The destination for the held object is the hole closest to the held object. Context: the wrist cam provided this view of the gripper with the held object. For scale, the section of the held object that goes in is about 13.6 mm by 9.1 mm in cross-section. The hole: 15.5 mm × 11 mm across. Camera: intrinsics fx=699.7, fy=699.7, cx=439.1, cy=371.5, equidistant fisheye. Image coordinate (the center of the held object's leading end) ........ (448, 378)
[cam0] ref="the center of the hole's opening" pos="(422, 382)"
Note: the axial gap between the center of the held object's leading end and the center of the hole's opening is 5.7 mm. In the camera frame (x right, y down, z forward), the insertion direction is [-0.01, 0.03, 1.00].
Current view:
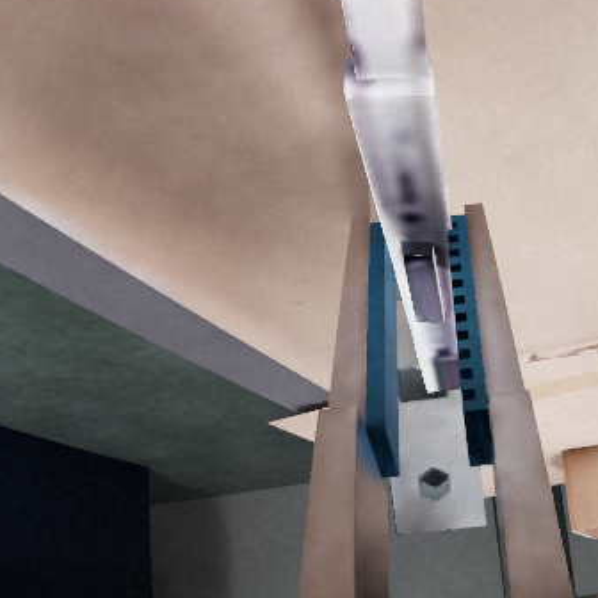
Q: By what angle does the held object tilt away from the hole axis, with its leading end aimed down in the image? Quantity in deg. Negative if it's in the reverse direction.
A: 20
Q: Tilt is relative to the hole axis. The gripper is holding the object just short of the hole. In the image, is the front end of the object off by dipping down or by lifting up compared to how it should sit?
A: down
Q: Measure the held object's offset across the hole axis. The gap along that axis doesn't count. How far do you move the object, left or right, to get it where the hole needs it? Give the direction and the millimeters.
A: 7.8 mm left
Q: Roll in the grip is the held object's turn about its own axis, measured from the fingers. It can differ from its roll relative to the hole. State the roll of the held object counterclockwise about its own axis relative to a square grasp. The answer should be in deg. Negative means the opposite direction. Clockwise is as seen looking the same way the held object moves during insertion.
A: 0
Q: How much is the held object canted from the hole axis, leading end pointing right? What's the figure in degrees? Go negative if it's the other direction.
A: 5
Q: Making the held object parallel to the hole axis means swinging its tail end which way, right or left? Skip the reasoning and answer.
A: Right
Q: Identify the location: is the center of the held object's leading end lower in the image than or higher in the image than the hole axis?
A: Higher
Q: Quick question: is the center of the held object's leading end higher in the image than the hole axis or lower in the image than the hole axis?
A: Higher
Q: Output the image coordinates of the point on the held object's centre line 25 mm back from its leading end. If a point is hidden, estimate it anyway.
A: (442, 344)
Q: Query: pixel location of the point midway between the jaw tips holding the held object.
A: (421, 245)
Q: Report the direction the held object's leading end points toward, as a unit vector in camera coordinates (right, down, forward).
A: [0.07, 0.37, 0.93]
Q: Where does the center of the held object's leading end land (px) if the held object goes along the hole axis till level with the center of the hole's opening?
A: (447, 378)
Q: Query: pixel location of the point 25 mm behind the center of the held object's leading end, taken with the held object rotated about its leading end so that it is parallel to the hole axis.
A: (450, 376)
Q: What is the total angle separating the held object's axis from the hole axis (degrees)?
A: 21
